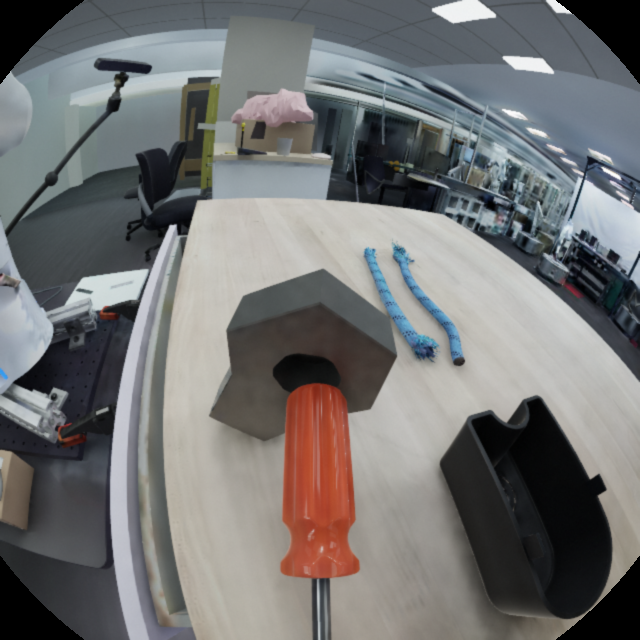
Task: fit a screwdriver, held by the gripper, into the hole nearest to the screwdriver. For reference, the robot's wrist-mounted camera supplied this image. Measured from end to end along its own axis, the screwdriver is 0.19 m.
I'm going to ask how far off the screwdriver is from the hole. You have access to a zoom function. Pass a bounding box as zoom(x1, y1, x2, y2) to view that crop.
zoom(140, 280, 490, 630)
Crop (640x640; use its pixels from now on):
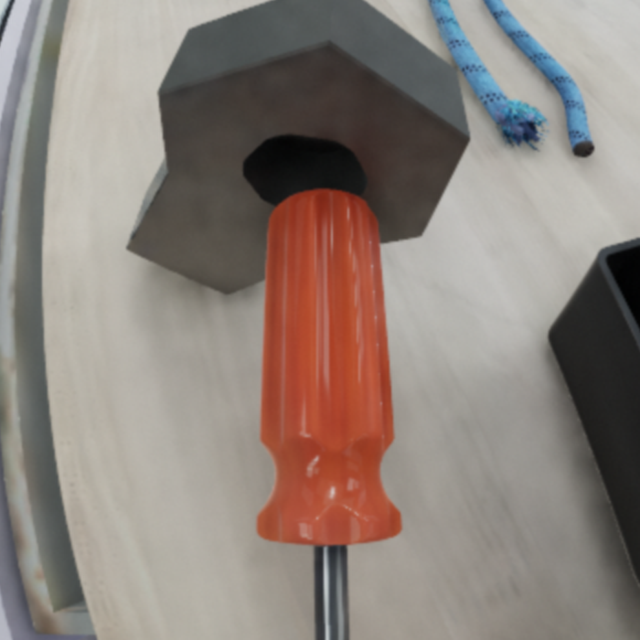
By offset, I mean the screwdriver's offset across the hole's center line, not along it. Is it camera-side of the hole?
No.
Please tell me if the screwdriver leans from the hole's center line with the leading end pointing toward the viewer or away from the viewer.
Toward
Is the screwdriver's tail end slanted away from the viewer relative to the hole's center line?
Yes
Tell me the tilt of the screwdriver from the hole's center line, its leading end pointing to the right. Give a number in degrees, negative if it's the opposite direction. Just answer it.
-5
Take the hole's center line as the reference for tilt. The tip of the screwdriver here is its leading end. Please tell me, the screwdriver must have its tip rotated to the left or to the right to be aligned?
To the right.
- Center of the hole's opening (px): (304, 177)
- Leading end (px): (323, 210)
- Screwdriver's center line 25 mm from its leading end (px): (324, 294)
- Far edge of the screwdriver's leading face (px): (319, 233)
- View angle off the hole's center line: 51 deg
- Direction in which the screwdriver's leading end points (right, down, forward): [-0.02, -0.68, 0.73]
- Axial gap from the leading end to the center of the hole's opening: 4.1 mm
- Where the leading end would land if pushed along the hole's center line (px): (324, 198)
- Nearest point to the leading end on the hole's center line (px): (303, 189)
